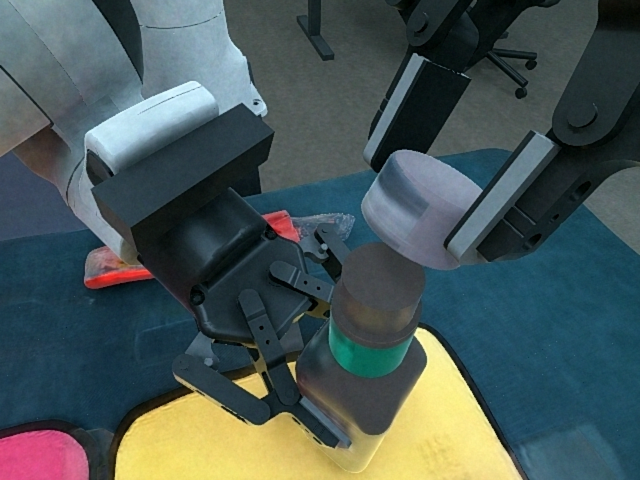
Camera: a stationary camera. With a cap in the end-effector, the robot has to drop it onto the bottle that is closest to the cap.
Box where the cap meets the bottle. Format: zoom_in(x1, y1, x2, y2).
zoom_in(330, 160, 520, 350)
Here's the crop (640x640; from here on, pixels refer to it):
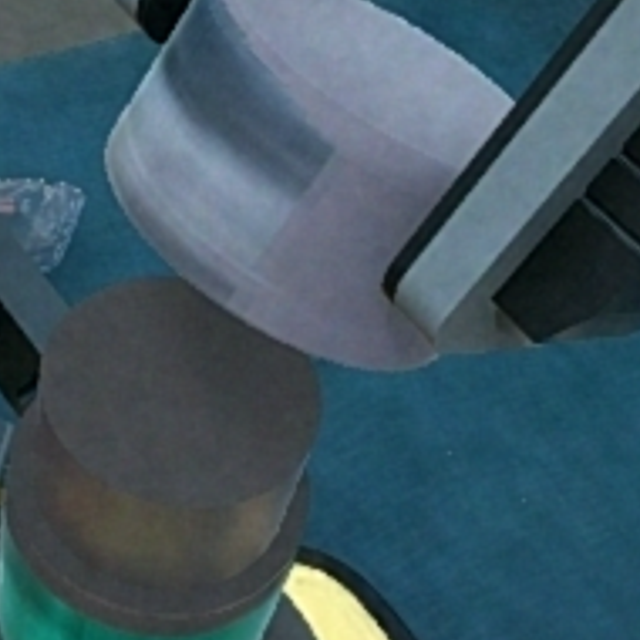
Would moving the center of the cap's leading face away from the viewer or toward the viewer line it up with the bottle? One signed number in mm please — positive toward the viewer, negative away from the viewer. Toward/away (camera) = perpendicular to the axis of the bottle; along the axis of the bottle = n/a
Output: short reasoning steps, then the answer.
Lower end at [275, 235], bottle at [179, 382]
Gap along the axis ≈ 20.6 mm
Pushed straight on, it lands at [237, 353]
Its miss has a component of 44.3 px away from the viewer
Scale that way ≈ 7.05 px/mm
Offset = 44.3 / 7.05 = 6.3 mm
Answer: 6.3
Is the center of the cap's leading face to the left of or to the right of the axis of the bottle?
Right
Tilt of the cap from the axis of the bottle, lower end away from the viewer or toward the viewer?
Toward
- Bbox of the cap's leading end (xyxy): [103, 118, 444, 374]
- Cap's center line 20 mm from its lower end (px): [389, 74]
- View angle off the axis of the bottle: 36°
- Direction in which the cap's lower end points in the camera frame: [-0.40, 0.74, 0.54]
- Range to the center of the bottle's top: 14.6 cm
